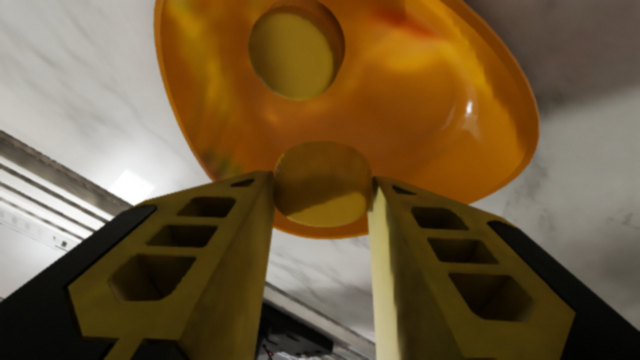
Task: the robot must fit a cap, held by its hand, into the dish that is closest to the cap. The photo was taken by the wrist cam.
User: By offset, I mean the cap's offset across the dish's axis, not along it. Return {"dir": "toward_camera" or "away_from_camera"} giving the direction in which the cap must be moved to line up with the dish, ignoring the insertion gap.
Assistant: {"dir": "toward_camera"}

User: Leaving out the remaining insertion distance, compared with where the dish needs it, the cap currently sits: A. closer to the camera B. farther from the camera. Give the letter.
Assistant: B

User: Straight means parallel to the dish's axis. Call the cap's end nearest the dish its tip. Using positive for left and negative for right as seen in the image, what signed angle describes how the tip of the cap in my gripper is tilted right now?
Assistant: 12°

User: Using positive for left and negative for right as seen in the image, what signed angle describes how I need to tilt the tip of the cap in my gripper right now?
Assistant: -12°

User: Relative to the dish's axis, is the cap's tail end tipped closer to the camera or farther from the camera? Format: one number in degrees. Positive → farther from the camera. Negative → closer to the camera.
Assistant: +6

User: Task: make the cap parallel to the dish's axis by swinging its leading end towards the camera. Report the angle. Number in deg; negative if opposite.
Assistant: -6

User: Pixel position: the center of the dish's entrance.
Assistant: (325, 140)

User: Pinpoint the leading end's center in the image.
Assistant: (323, 173)

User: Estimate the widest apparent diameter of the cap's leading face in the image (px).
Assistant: 96

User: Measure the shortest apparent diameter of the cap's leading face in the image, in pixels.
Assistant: 58

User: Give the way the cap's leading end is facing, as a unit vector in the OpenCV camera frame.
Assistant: [0.04, -0.81, 0.59]

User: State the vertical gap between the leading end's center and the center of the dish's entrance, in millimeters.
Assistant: 6.0

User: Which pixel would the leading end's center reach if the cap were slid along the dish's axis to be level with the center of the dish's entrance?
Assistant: (327, 160)

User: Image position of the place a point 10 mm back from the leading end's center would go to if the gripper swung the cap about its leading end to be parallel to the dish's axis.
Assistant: (316, 196)

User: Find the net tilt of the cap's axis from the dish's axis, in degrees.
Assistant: 13
